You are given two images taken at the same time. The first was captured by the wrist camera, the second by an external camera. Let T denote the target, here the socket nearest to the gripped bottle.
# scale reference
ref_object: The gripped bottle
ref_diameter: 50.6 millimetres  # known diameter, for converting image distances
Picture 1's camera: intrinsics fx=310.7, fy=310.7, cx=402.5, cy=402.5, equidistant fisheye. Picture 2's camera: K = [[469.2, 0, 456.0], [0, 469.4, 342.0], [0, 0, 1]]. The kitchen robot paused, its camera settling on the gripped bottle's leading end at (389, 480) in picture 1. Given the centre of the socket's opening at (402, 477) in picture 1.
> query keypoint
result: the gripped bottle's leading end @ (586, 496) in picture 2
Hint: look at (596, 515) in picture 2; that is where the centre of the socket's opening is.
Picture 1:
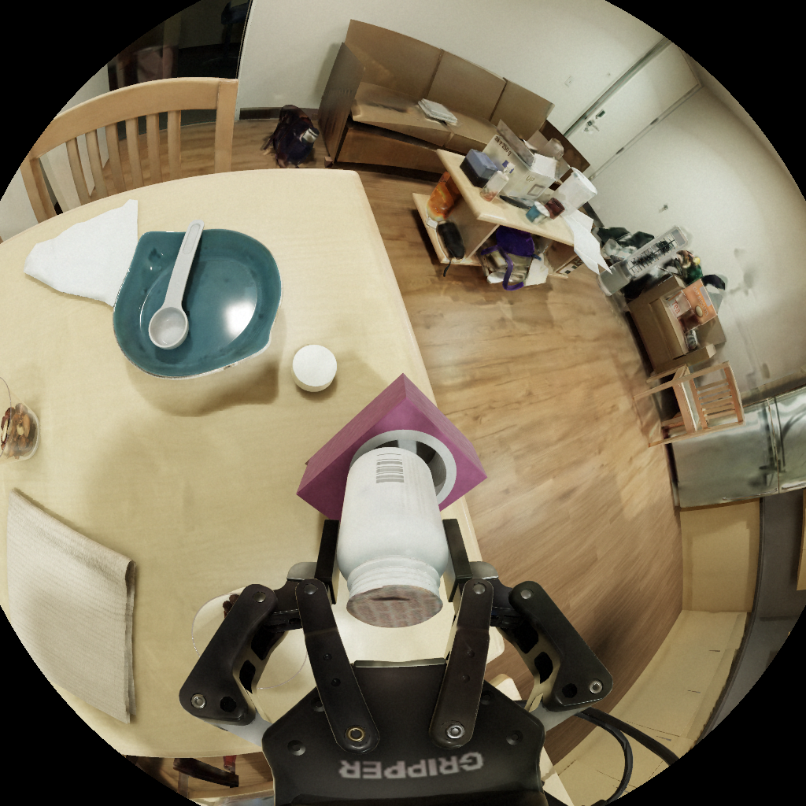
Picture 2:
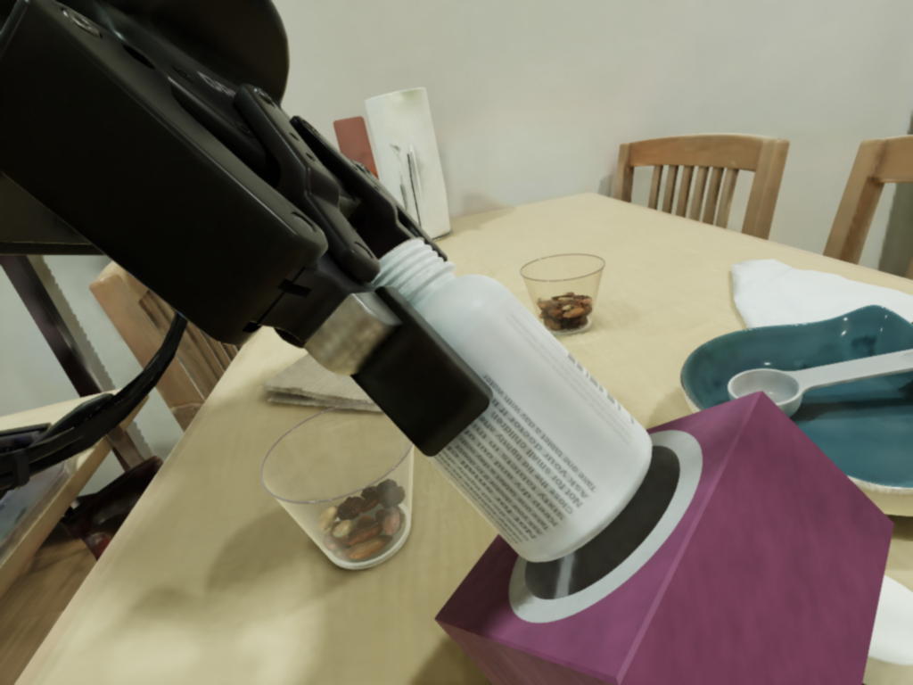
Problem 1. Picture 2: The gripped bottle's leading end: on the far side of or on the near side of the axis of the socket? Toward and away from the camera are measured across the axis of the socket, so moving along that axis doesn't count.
far side
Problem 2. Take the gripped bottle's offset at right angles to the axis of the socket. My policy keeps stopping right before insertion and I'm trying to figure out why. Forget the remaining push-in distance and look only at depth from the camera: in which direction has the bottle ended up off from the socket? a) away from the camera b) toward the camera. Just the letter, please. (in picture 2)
a
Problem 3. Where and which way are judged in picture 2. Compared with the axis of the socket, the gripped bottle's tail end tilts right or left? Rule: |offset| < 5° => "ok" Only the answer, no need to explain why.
ok
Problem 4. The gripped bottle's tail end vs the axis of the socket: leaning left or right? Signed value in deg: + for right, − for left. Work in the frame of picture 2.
-1
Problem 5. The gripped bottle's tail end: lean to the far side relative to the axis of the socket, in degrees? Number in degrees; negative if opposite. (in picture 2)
-1
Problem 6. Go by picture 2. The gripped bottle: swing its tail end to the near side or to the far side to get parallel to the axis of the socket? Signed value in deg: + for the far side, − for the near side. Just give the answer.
1
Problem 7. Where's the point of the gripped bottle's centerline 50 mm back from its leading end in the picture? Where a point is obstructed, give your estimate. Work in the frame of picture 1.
(391, 542)
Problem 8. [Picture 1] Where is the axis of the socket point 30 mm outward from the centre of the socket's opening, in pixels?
(405, 510)
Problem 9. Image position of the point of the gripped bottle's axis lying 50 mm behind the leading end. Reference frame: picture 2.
(466, 371)
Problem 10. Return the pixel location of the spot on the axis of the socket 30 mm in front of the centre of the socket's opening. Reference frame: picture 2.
(520, 434)
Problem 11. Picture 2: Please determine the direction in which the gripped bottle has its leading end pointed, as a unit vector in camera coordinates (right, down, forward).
[0.70, 0.72, -0.04]
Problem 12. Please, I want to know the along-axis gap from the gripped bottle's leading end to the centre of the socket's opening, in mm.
2.8 mm
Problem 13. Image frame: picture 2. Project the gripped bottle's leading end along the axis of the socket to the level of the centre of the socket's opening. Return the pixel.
(593, 503)
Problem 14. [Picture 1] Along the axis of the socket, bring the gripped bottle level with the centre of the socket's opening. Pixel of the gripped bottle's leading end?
(389, 478)
